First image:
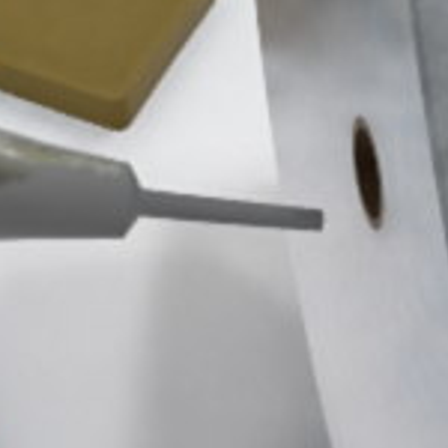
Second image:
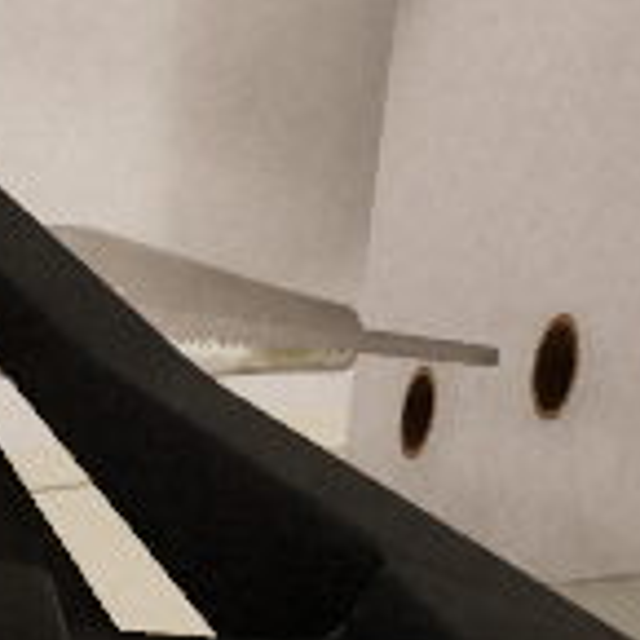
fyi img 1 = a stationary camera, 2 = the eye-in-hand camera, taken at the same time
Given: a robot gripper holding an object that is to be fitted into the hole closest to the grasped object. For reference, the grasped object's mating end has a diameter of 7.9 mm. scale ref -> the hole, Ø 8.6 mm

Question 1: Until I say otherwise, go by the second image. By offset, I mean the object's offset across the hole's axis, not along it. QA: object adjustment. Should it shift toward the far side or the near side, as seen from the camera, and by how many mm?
Near side, 3.6 mm

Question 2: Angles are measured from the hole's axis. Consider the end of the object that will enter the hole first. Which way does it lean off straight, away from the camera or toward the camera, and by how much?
Away from the camera, 15°

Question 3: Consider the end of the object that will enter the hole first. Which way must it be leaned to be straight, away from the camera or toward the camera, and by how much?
Toward the camera, 15°

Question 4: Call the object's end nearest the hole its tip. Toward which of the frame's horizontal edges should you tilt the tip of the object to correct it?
Toward the bottom edge

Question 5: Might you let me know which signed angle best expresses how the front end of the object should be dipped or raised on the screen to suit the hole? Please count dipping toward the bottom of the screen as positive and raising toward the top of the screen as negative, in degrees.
+4°

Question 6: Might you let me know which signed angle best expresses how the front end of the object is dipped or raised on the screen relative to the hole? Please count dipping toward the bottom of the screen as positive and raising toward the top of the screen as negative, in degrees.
-4°
